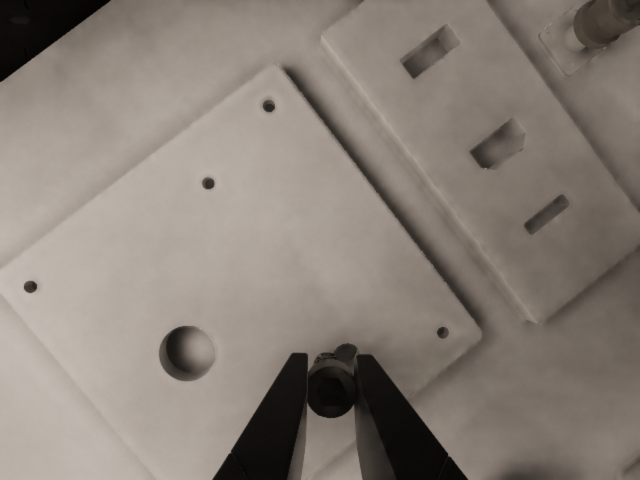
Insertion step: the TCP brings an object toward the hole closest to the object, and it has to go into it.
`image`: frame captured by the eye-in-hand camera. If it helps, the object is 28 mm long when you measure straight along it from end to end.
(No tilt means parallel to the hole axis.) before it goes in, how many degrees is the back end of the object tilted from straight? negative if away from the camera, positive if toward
+5°
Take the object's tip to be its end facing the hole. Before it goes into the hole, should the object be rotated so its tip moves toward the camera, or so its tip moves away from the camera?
It should be rotated so its tip moves toward the camera.
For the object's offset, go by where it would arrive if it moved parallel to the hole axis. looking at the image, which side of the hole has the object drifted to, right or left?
left
